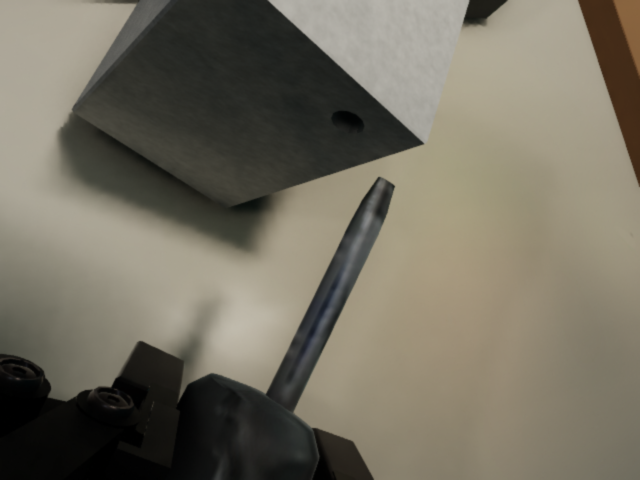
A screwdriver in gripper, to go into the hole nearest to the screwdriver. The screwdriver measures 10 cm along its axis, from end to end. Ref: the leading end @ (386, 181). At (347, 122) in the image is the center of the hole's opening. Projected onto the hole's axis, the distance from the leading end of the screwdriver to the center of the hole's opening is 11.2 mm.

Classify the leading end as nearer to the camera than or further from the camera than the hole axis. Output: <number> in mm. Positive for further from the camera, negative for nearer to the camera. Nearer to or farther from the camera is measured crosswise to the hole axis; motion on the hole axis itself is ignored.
-4
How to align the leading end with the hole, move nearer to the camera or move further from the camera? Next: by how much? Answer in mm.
further, 4 mm
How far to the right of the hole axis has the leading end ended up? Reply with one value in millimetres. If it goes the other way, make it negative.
10
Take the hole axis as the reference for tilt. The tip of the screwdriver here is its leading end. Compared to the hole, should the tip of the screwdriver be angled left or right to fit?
Left.
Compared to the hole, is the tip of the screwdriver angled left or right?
Right.
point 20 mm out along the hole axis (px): (312, 216)
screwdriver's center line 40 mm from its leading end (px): (277, 403)
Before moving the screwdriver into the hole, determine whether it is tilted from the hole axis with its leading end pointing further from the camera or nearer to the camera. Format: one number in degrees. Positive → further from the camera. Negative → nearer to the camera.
-12
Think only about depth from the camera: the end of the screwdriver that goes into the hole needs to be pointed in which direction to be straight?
Away from the camera
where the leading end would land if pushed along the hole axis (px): (403, 128)
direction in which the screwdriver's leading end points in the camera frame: [0.45, -0.88, 0.17]
